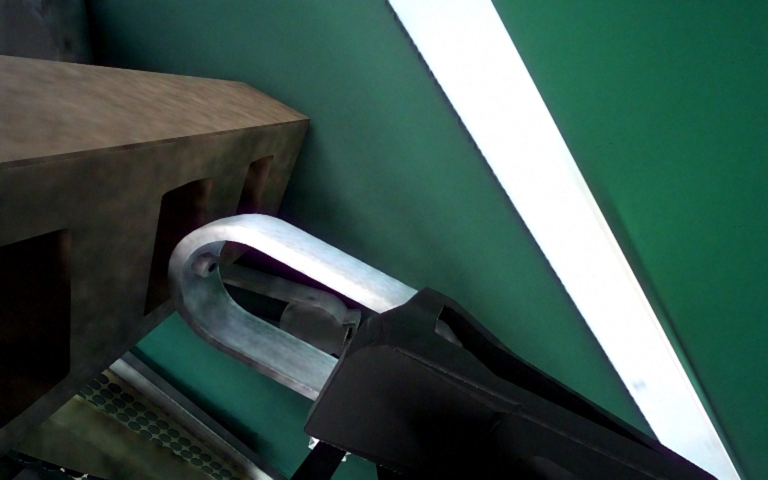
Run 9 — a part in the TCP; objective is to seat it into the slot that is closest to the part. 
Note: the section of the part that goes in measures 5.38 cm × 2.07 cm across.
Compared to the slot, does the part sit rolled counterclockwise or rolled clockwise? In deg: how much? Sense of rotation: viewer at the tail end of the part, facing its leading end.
6° clockwise

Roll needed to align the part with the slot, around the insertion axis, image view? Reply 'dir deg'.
ccw 6

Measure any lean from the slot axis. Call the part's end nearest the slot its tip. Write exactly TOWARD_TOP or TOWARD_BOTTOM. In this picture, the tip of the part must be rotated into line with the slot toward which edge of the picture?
TOWARD_BOTTOM

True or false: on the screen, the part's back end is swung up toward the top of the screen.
False

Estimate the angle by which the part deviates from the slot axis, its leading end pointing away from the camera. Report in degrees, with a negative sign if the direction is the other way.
+4

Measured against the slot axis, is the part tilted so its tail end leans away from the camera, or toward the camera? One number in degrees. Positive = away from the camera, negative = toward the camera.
-4

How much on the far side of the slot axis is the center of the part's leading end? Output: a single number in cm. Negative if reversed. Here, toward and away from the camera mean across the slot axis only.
-0.19
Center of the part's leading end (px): [187, 251]
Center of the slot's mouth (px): [178, 247]
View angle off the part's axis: 63°
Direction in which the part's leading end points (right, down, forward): [-0.88, -0.47, -0.01]
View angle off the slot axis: 65°
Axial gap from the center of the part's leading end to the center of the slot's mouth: 0.44 cm
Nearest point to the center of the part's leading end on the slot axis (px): [188, 252]
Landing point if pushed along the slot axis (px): [176, 246]
